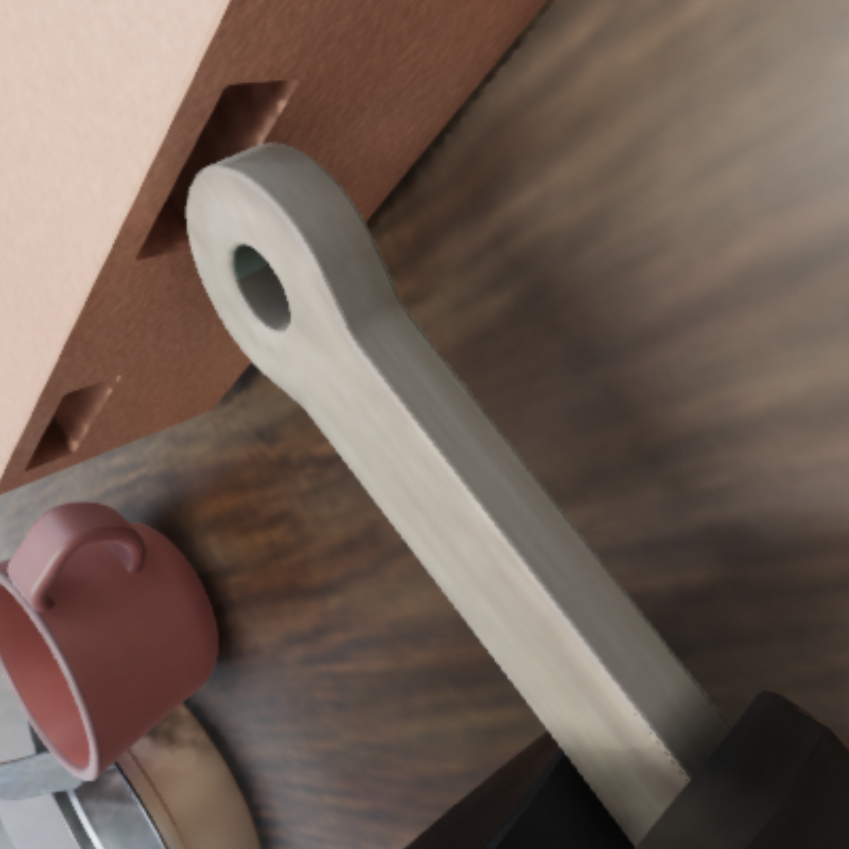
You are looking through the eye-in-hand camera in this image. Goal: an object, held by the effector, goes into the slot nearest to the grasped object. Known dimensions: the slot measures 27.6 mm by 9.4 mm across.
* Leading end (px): [213, 182]
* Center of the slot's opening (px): [211, 177]
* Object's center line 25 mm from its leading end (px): [358, 371]
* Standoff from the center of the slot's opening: 2 mm
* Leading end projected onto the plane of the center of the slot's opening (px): [204, 167]
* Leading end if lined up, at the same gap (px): [220, 191]

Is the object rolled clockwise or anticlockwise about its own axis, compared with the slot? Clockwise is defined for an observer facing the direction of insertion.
Anticlockwise

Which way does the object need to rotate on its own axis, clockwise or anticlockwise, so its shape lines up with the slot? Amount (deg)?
15° clockwise

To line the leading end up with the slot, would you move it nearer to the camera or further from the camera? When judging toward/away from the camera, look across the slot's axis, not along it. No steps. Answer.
Further

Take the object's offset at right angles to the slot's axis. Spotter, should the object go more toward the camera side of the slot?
No

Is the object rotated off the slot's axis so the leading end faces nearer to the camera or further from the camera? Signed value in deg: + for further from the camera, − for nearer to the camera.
-1
